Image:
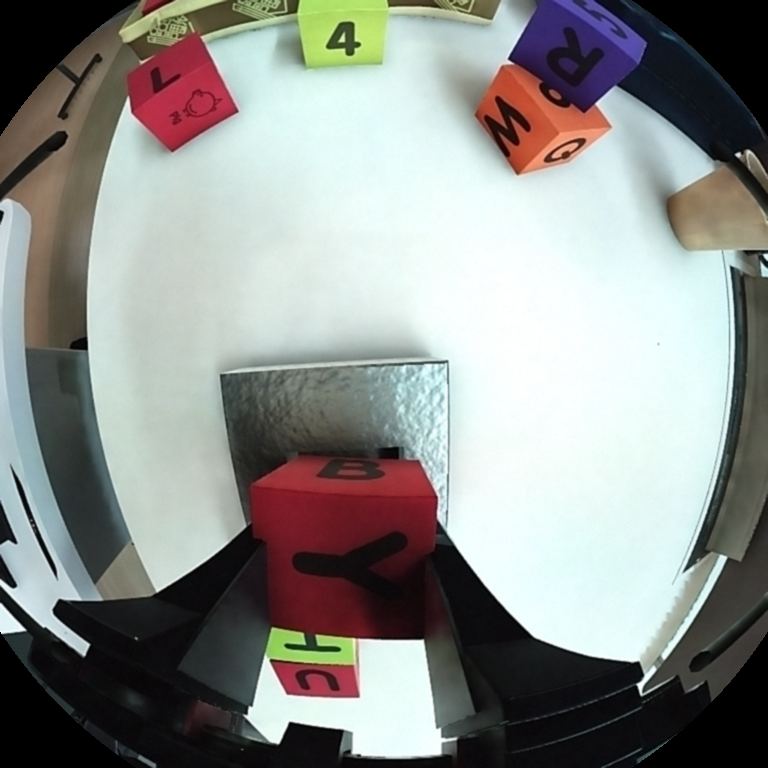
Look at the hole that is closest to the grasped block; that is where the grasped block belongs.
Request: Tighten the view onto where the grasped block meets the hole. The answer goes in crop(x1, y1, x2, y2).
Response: crop(220, 370, 540, 690)
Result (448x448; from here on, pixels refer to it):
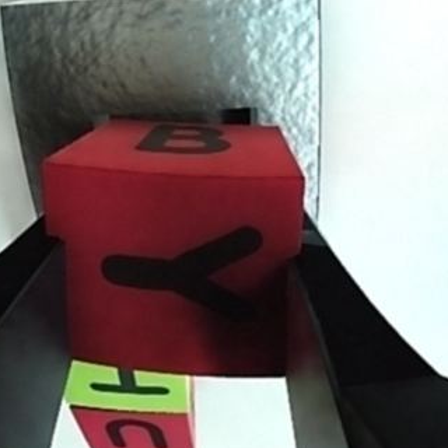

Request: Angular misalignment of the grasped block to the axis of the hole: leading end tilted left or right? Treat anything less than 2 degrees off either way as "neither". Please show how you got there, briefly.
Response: Leading end at (193, 201)
50 mm back along its center line: (170, 286)
If it were straight, that would be at (192, 319)
The difference has a component of 23.3 px left
At about 4.95 px/mm, that's 23.3 / 4.95 = 4.7 mm
Its back end leans asin(4.7 / 50) = 5° that way, so its leading end points right
Answer: Right

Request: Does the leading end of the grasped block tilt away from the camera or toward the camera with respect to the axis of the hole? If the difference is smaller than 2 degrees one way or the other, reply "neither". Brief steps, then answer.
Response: If it were straight, the grasped block would be seen about 31° from end-on
It's seen about 21° from end-on
Its back end leans 31 - 21 = 10° toward the camera, so its leading end points away from the camera
Answer: Away

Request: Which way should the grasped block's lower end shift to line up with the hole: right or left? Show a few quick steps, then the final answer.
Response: Leading end at (193, 201), hole at (180, 184)
Gap along the axis ≈ 9.5 mm
Pushed straight in, it lands at (193, 186)
Its miss has a component of 12.6 px right
Scale that way ≈ 3.1 px/mm
Offset = 12.6 / 3.1 = 4.1 mm
Answer: Left

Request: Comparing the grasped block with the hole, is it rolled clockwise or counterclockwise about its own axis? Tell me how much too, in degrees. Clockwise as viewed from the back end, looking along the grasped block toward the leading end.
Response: Clockwise, 5 degrees

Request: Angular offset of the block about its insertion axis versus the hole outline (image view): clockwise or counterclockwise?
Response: clockwise

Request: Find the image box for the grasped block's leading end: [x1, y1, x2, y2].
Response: [111, 118, 279, 273]

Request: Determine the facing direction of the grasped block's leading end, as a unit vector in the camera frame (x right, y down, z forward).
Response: [0.01, 0.05, 1.00]

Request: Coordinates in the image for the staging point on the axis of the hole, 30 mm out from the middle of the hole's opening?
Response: (177, 238)
